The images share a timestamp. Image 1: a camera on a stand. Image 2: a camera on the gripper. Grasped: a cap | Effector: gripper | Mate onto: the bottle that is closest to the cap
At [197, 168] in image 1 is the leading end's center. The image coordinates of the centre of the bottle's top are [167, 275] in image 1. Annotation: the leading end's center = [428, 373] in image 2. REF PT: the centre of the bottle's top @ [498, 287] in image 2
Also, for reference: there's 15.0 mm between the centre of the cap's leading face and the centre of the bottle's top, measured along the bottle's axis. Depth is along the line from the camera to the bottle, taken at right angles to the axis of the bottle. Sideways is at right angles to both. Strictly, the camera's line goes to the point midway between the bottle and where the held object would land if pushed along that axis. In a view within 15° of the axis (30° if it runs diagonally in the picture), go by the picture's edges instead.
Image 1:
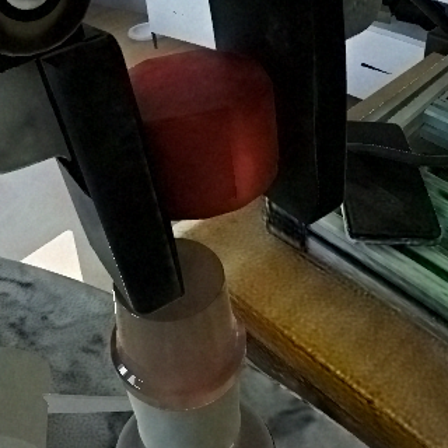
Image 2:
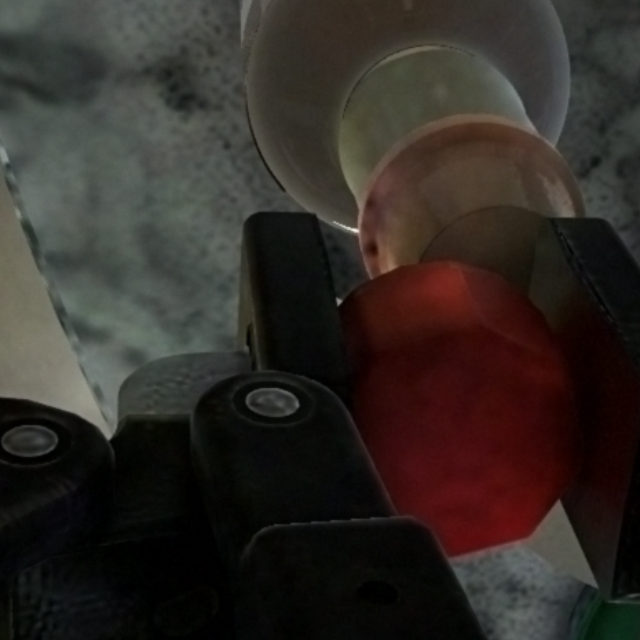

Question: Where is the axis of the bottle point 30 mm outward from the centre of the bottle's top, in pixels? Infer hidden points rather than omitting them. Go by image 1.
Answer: [142, 109]

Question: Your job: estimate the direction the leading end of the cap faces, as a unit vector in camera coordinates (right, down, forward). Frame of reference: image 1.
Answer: [0.23, 0.77, 0.59]

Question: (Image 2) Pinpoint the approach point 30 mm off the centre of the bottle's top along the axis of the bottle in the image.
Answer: [552, 406]

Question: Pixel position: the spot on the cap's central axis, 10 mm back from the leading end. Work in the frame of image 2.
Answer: [445, 425]

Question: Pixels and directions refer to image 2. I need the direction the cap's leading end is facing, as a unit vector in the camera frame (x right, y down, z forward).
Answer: [-0.01, -0.46, 0.89]

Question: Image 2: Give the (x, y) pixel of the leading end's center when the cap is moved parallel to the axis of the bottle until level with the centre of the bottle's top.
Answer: [411, 317]

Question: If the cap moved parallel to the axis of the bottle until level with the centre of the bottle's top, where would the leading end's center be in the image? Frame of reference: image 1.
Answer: [202, 240]

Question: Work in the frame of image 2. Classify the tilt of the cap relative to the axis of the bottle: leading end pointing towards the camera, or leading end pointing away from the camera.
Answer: towards

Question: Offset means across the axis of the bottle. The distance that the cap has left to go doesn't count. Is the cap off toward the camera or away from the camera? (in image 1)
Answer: away from the camera

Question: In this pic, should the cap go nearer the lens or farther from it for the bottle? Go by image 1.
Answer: Nearer
